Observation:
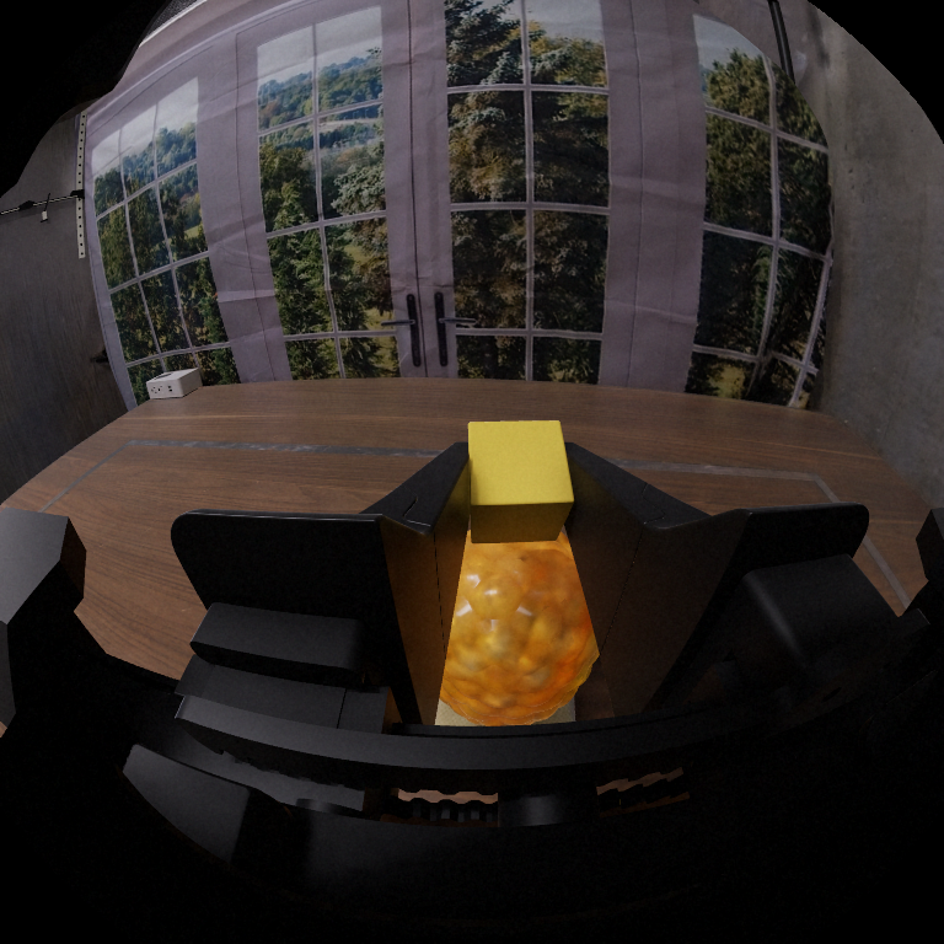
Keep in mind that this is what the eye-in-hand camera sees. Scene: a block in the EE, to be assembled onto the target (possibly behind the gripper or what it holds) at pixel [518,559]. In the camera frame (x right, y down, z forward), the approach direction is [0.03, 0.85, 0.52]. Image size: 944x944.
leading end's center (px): (511, 504)
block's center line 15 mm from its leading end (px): (515, 479)
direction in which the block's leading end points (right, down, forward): [0.01, 0.53, 0.85]
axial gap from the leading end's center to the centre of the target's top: 31.3 mm
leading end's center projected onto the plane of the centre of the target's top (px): (508, 577)
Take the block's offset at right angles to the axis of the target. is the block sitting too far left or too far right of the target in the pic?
too far left
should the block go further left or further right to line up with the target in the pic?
further right
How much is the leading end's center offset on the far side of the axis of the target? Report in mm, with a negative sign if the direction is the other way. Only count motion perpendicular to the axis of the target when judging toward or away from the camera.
-9.1
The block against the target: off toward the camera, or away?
toward the camera
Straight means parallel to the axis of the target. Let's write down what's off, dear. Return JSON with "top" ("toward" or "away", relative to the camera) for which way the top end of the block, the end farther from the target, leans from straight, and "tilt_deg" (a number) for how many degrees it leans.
{"top": "toward", "tilt_deg": 27}
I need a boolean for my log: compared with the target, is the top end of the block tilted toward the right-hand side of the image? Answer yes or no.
yes
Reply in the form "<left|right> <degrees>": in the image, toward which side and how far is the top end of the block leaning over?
right 4
